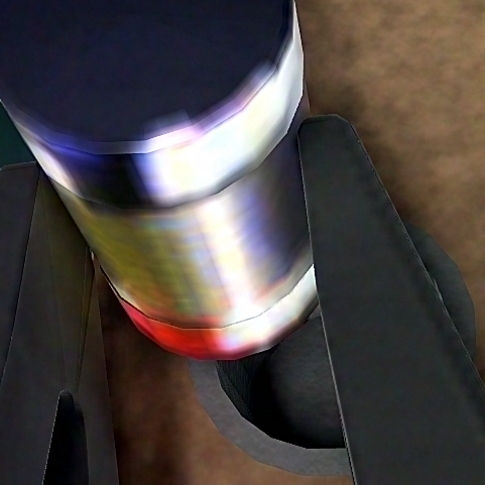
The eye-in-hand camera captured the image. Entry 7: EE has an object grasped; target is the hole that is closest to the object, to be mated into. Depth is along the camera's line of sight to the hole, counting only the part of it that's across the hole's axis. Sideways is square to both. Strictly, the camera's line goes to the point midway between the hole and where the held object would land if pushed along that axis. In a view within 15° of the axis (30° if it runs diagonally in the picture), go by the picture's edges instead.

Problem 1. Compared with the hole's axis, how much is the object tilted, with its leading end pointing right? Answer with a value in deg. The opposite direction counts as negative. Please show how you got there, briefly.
Leading end at (223, 258)
30 mm back along its center line: (148, 51)
If it were straight, that would be at (116, 55)
The difference has a component of 30.6 px right
At about 16.08 px/mm, that's 30.6 / 16.08 = 1.9 mm
Its tail end leans asin(1.9 / 30) = 4° that way, so its leading end points left
=> -4
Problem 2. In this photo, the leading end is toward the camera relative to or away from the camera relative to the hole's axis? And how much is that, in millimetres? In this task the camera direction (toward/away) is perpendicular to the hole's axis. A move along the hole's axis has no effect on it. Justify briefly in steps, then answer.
Leading end at (223, 258), hole at (328, 332)
Gap along the axis ≈ 1.9 mm
Pushed straight in, it lands at (228, 267)
Its miss has a component of 101.2 px away from the camera
Scale that way ≈ 10.74 px/mm
Offset = 101.2 / 10.74 = 9.4 mm
=> away, 9.4 mm
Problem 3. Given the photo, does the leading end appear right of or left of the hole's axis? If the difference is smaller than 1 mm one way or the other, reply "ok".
left
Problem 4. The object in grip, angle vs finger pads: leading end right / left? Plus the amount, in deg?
right, 1 degree
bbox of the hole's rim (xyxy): [212, 226, 448, 448]
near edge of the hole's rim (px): (379, 437)
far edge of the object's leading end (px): (184, 171)
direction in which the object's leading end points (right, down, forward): [0.15, 0.45, 0.88]
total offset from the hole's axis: 10.8 mm
